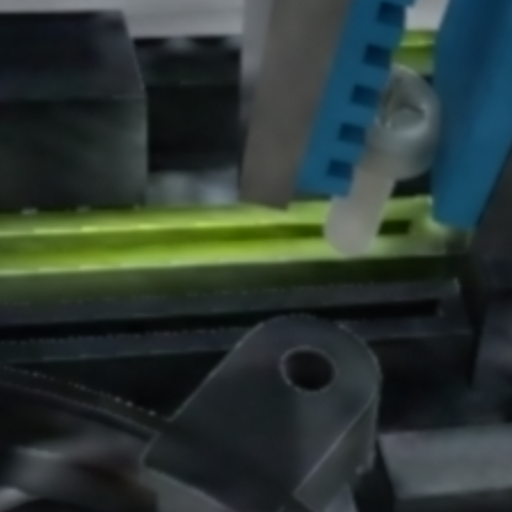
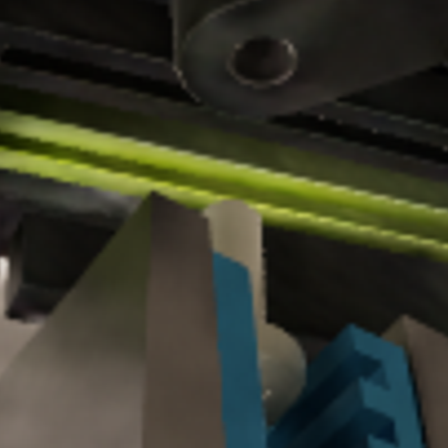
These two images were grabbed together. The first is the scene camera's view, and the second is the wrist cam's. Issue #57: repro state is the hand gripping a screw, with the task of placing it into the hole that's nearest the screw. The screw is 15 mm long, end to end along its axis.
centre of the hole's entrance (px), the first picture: x=308, y=369
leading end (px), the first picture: x=347, y=237
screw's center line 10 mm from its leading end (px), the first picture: x=375, y=150
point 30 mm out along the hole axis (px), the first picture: x=335, y=74
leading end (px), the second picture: x=229, y=218
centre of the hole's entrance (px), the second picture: x=263, y=62
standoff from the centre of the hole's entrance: 13 mm
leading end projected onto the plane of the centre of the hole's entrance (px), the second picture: x=217, y=70
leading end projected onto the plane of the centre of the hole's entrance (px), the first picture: x=335, y=350
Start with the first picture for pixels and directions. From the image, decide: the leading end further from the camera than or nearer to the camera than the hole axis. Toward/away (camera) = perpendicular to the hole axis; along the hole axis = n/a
further
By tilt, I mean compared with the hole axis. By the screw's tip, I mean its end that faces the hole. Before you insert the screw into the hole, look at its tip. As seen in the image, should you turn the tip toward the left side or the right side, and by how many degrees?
The right side, 8 degrees
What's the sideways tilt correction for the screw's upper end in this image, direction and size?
Left, 8°
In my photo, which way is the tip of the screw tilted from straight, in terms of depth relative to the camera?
Away from the camera
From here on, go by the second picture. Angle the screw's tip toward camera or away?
toward
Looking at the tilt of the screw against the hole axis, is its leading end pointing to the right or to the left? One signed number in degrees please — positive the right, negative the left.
2
